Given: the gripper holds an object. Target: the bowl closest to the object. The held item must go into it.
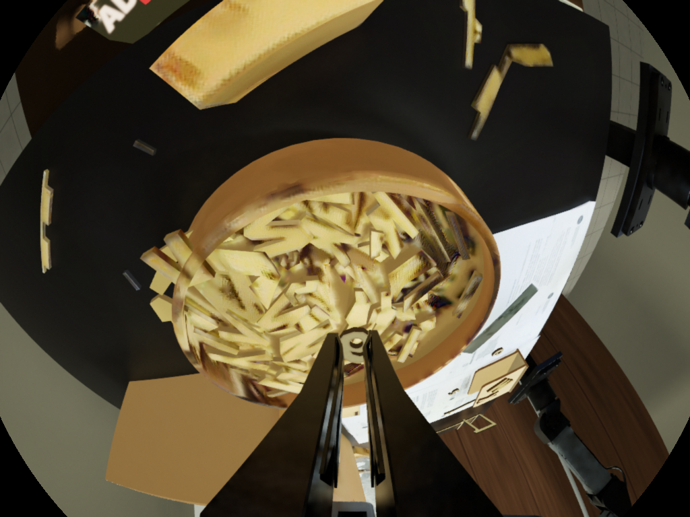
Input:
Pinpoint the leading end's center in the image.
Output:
(355, 343)
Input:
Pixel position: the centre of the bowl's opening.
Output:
(350, 348)
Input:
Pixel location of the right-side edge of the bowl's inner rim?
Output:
(490, 303)
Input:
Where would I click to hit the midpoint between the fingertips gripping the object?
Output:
(355, 345)
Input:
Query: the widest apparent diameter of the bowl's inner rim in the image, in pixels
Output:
317
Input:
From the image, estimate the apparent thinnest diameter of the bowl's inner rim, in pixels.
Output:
208
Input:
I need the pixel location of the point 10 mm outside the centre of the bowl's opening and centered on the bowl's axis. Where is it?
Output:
(355, 367)
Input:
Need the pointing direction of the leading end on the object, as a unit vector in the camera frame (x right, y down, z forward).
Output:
[0.04, -0.38, 0.93]
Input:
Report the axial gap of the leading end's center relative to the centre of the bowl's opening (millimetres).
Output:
6
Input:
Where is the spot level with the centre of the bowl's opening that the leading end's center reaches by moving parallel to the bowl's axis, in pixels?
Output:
(352, 332)
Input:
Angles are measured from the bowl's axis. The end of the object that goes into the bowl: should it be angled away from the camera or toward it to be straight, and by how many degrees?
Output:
Toward the camera, 17°
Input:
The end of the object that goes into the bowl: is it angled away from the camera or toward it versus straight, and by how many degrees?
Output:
Away from the camera, 17°
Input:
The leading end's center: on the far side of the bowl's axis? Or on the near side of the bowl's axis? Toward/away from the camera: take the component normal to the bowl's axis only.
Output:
Near side
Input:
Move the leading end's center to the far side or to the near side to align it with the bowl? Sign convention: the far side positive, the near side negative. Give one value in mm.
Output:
12
